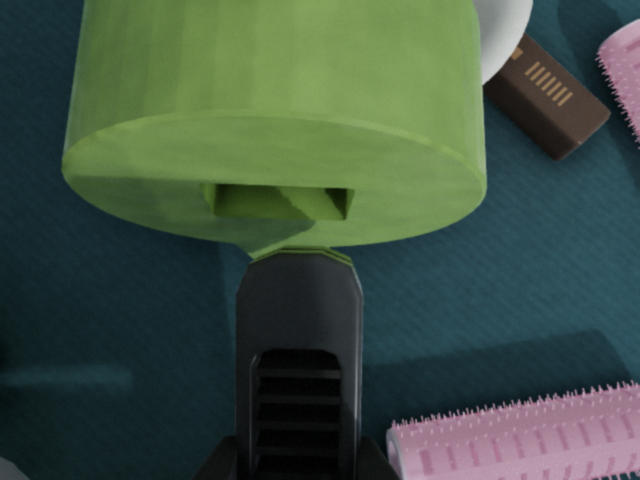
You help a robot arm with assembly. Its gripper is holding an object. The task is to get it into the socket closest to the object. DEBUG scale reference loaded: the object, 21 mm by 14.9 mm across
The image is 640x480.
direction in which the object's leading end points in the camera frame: [0.02, -1.00, -0.08]
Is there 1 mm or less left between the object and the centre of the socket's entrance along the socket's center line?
no
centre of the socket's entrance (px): (278,203)
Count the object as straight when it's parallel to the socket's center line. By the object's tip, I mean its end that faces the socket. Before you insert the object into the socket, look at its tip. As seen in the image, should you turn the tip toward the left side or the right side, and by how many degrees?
The right side, 2 degrees
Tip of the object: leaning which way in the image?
Left
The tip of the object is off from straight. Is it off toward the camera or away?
toward
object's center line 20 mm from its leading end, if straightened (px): (298,366)
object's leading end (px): (302,248)
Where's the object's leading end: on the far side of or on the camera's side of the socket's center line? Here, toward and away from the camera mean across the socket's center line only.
camera's side
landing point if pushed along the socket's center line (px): (304,199)
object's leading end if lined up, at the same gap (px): (276,252)
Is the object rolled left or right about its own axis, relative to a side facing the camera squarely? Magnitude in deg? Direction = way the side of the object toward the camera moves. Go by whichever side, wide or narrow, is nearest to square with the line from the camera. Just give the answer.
4 degrees left
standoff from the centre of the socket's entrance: 9.1 mm
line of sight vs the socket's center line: 73 degrees
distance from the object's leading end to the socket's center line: 5.7 mm
